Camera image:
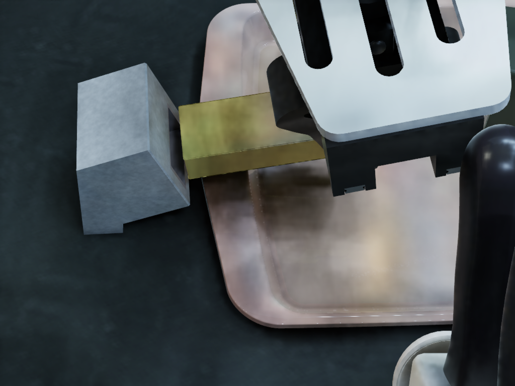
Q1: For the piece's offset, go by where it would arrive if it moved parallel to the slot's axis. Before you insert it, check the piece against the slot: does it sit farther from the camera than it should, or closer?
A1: Closer

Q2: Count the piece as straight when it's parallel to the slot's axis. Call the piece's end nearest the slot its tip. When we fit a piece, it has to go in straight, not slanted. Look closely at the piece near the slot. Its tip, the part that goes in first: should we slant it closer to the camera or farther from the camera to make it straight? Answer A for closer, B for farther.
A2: B

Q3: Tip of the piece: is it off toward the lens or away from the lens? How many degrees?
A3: Toward the lens, 12°

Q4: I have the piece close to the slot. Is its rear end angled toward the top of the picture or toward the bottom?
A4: Bottom
